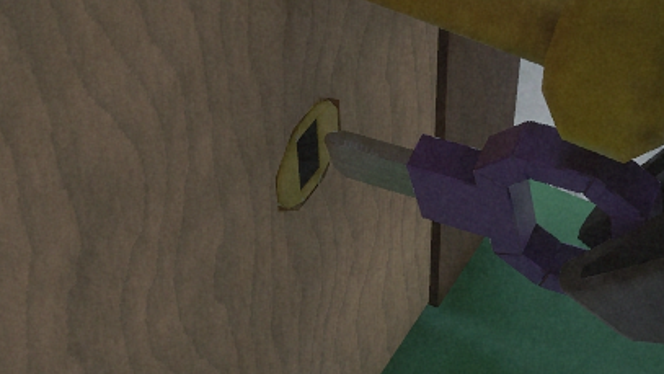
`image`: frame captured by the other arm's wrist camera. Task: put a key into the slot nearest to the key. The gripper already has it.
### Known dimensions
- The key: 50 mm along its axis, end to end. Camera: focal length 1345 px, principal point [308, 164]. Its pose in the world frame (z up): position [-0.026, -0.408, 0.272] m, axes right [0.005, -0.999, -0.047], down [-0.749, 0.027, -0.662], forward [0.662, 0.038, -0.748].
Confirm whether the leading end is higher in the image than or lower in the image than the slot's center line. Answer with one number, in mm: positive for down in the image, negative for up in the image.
-2.1
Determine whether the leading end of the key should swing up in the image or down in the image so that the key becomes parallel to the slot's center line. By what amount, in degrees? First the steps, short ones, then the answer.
Leading end at [329, 149]
30 mm back along its center line: [516, 203]
If it were straight, that would be at [511, 229]
The difference has a component of 25.5 px up in the image
At about 7.11 px/mm, that's 25.5 / 7.11 = 3.6 mm
Its tail end leans asin(3.6 / 30) = 7° that way, so its leading end points down in the image
So: Up, 7°
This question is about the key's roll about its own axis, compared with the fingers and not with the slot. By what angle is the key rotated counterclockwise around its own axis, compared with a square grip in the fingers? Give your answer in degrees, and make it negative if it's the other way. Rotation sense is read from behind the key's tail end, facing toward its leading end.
2
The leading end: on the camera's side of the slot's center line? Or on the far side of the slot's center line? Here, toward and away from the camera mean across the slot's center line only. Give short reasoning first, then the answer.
Leading end at [329, 149], slot at [308, 155]
Gap along the axis ≈ 6.1 mm
Pushed straight in, it lands at [295, 134]
Its miss has a component of 19.9 px towards the camera
Scale that way ≈ 2.44 px/mm
Offset = 19.9 / 2.44 = 8.2 mm
So: Camera's side
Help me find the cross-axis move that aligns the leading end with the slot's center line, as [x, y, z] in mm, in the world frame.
[2.8, -1.6, -7.8]
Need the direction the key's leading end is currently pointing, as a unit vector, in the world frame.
[0.47, 0.88, -0.11]
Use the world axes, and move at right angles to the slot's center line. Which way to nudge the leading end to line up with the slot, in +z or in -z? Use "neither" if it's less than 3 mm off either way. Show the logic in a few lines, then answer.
Move down in the image ≈ 2.1 mm, along [-0.68, 0.43, -0.60]
Move away from the camera ≈ 8.1 mm, along [0.51, -0.30, -0.80]
z: 2.1 × -0.6 + 8.1 × -0.8 = -7.7 mm
So: -z
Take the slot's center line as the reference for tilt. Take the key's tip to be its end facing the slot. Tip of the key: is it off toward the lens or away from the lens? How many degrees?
Away from the lens, 4°
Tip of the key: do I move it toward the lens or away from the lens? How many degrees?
Toward the lens, 4°
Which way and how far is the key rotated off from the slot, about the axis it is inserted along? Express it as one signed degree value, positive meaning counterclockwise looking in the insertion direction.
+12°
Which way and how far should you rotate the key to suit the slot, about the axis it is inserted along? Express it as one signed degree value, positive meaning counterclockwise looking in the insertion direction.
-12°
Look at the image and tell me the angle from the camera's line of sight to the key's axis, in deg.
65°
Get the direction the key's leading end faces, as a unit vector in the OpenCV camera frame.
[-0.87, -0.26, 0.43]
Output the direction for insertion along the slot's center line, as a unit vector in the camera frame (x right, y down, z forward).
[-0.85, -0.38, 0.37]
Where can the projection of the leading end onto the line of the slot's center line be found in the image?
[341, 169]
